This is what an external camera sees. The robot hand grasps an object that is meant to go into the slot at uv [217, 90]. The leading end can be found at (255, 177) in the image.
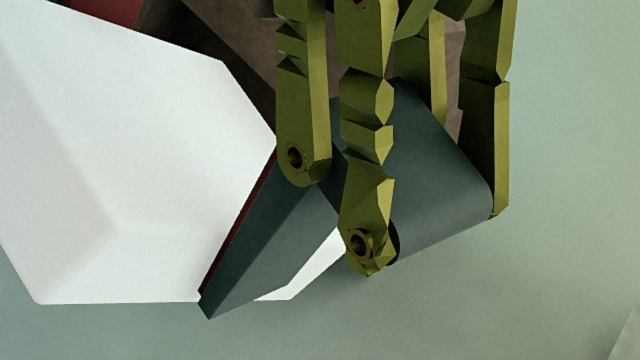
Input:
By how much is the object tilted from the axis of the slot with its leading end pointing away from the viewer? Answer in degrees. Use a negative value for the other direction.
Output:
14

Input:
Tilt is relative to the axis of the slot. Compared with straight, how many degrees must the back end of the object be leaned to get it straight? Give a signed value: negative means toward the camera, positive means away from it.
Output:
+14°

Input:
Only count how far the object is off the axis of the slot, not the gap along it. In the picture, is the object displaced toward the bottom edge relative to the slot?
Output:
Yes

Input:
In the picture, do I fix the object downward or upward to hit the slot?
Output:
Fix it upward in the picture.

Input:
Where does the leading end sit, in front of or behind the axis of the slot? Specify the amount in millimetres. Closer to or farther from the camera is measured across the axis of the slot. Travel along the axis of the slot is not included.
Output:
in front, 14 mm

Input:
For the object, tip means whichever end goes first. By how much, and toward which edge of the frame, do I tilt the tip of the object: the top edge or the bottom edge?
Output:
12° toward the top edge

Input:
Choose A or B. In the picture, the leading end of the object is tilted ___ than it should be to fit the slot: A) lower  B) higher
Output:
A

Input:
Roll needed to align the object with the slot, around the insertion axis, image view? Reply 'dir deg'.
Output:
ccw 10

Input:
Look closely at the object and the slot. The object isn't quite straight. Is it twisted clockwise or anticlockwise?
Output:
clockwise
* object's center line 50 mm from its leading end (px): (153, 159)
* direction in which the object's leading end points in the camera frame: [0.43, 0.08, 0.90]
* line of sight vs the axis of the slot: 42°
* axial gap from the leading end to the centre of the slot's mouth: 7 mm
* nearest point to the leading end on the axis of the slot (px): (200, 93)
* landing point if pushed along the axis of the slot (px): (271, 174)
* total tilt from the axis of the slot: 18°
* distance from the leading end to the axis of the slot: 29 mm
